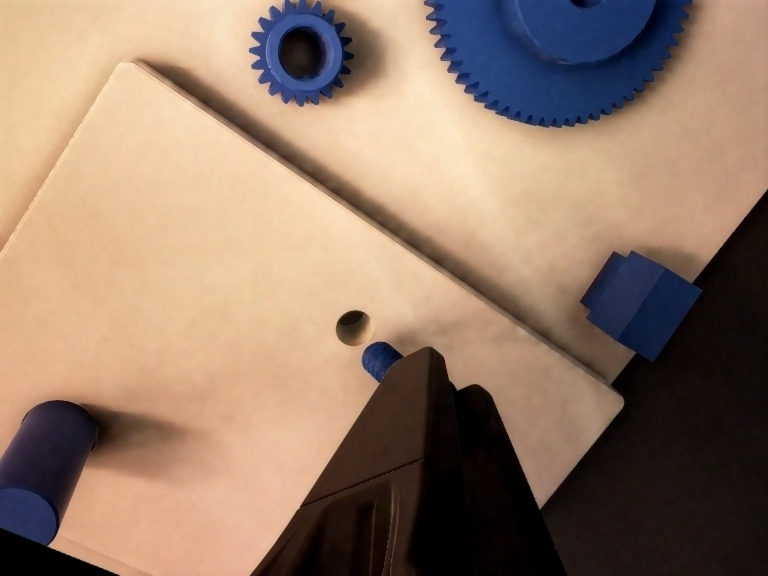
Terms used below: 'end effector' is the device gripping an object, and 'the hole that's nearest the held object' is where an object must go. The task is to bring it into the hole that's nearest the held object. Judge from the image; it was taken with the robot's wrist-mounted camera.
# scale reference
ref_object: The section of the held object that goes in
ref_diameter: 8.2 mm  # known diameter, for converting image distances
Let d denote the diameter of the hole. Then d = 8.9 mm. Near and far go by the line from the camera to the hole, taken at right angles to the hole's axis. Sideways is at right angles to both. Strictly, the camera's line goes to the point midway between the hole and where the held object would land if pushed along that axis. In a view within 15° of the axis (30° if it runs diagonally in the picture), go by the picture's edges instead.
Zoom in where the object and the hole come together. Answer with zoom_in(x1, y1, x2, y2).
zoom_in(330, 300, 440, 410)
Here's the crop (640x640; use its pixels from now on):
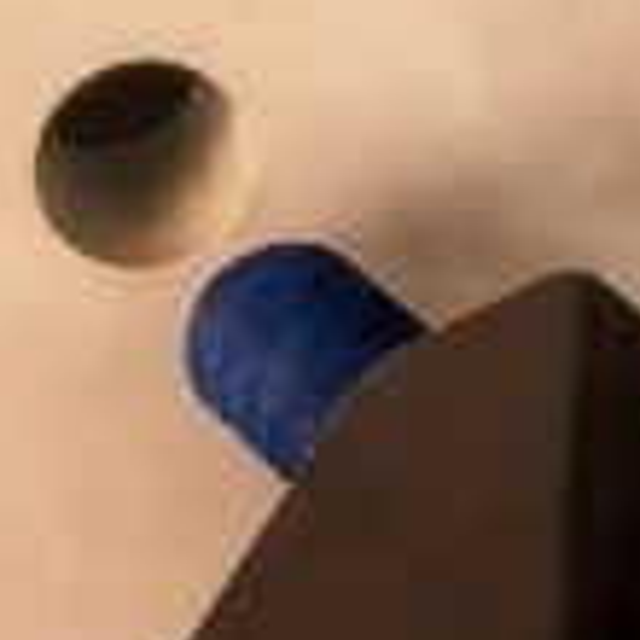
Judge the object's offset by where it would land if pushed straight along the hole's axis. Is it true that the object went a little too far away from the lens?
Yes
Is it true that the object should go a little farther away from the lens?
No
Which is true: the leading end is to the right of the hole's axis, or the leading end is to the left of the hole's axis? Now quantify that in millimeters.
2.2 mm right
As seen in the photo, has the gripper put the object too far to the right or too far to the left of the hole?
It has put it too far to the right.
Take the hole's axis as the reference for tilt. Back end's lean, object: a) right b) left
a
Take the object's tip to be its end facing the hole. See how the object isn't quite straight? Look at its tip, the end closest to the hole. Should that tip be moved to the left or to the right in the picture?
Right
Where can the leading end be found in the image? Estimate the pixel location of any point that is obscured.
[273, 330]
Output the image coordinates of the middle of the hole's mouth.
[145, 165]
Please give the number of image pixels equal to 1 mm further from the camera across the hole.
22.4
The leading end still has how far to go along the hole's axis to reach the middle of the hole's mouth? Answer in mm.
6.2 mm
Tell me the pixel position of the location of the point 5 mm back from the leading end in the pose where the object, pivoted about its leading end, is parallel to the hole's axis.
[294, 380]
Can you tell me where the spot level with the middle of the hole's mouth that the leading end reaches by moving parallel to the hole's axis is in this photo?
[248, 272]
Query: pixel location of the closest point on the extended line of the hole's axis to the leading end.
[167, 221]
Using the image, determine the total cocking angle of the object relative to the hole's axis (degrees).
14
